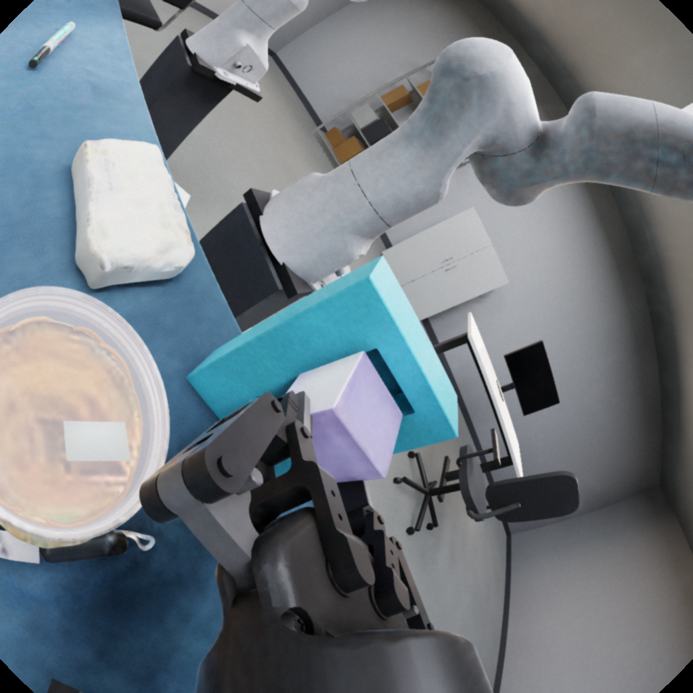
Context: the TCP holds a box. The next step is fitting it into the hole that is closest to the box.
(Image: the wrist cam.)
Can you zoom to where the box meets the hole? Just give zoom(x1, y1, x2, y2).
zoom(260, 300, 470, 510)
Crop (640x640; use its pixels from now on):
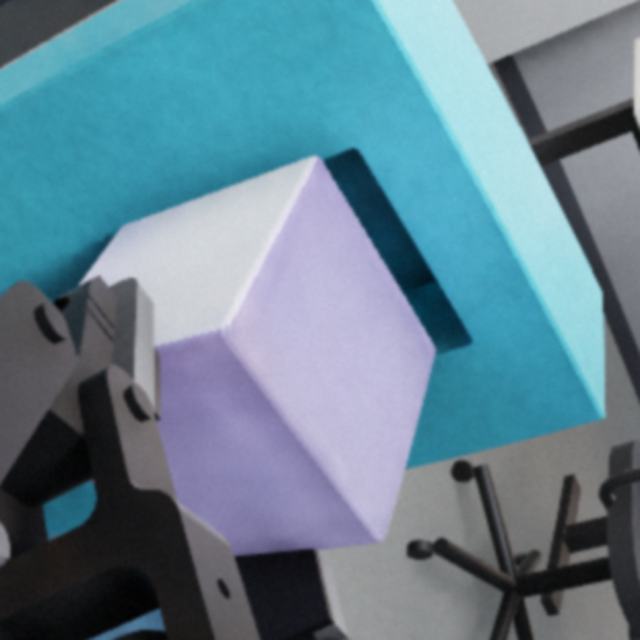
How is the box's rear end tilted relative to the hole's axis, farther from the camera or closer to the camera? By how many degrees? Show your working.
If it were straight, the box would be seen about 41° from end-on
It's seen about 44° from end-on
Its rear end leans 44 - 41 = 3° farther from the camera, so its leading end points closer to the camera
Answer: 3° farther
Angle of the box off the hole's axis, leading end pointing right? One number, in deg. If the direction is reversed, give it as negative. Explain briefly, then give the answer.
Leading end at (277, 285)
50 mm back along its center line: (189, 465)
If it were straight, that would be at (205, 463)
The difference has a component of 14.4 px left
At about 5.89 px/mm, that's 14.4 / 5.89 = 2.4 mm
Its rear end leans asin(2.4 / 50) = 3° that way, so its leading end points right
Answer: +3
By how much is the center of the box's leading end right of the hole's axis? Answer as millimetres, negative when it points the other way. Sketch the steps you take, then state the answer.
Leading end at (277, 285), hole at (310, 288)
Gap along the axis ≈ 2.4 mm
Pushed straight in, it lands at (280, 278)
Its miss has a component of 31.3 px left
Scale that way ≈ 4.8 px/mm
Offset = 31.3 / 4.8 = 6.5 mm
Answer: -6.5
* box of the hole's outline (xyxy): [147, 146, 474, 400]
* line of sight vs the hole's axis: 40°
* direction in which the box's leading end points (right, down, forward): [0.31, -0.51, 0.80]
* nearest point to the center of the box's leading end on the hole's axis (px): (308, 295)
